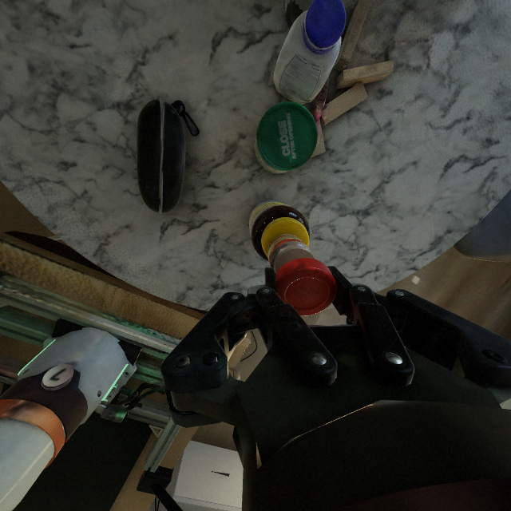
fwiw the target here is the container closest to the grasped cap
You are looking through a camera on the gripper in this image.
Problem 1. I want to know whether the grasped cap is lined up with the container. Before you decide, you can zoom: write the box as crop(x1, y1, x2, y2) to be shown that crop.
crop(210, 200, 340, 330)
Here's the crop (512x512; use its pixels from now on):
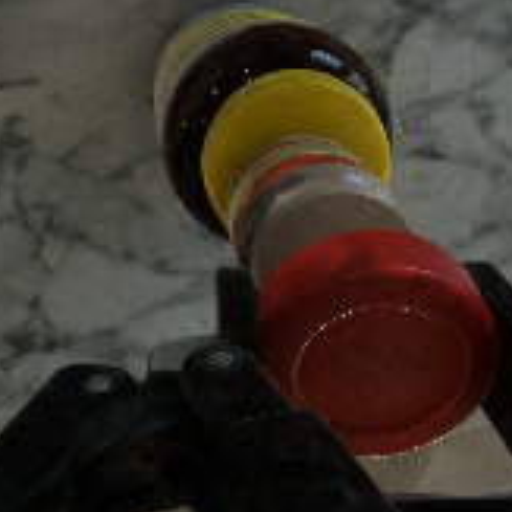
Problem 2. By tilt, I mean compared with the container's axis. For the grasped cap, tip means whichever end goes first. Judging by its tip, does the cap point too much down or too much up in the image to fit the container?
up
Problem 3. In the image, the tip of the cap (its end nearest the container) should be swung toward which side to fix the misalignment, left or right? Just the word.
left
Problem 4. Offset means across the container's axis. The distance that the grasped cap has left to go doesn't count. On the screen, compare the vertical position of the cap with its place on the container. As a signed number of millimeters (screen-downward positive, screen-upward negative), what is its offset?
-4.5 mm
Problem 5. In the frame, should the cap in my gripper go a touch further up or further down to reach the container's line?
down
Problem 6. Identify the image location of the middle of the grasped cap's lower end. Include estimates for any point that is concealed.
(362, 326)
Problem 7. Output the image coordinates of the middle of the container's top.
(337, 271)
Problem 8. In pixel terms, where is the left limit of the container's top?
(255, 273)
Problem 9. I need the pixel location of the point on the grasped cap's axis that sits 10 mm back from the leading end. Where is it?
(372, 360)
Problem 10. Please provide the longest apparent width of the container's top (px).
167
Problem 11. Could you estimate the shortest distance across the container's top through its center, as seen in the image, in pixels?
149
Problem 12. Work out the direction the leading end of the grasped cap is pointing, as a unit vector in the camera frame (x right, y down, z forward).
[0.02, -0.51, 0.86]
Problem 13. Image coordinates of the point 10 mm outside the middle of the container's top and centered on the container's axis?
(348, 287)
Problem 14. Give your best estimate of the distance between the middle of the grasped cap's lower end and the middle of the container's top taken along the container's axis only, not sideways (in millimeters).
40.0
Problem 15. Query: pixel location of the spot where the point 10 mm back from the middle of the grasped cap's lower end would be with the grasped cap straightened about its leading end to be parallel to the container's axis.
(377, 350)
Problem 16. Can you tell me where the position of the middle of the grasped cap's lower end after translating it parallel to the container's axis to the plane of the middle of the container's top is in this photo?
(317, 254)
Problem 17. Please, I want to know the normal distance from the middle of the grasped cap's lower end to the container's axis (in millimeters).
6.8
